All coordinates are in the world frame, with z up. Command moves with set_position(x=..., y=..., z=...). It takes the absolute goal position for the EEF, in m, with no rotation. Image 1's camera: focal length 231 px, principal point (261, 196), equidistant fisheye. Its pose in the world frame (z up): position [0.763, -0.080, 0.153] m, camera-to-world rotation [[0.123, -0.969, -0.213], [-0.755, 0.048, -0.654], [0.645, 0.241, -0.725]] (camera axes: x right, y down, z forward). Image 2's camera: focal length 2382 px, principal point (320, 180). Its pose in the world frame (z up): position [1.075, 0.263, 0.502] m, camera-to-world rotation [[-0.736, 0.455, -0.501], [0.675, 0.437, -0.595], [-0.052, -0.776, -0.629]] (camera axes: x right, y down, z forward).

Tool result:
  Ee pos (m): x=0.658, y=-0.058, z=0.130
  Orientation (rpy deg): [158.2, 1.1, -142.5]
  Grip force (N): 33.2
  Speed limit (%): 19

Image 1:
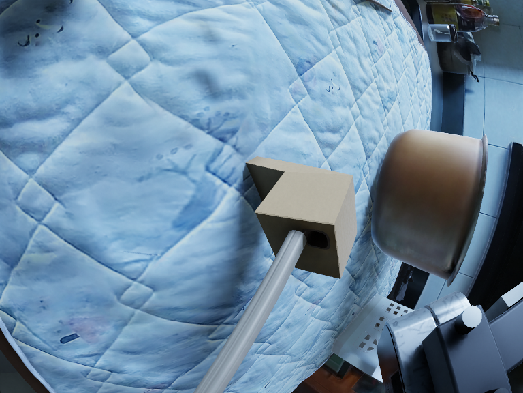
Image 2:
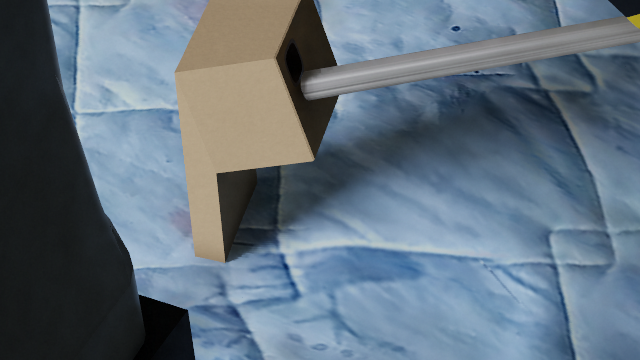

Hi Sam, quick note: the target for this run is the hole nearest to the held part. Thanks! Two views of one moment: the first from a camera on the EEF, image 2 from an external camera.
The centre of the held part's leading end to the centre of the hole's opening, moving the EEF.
set_position(x=0.658, y=-0.062, z=0.136)
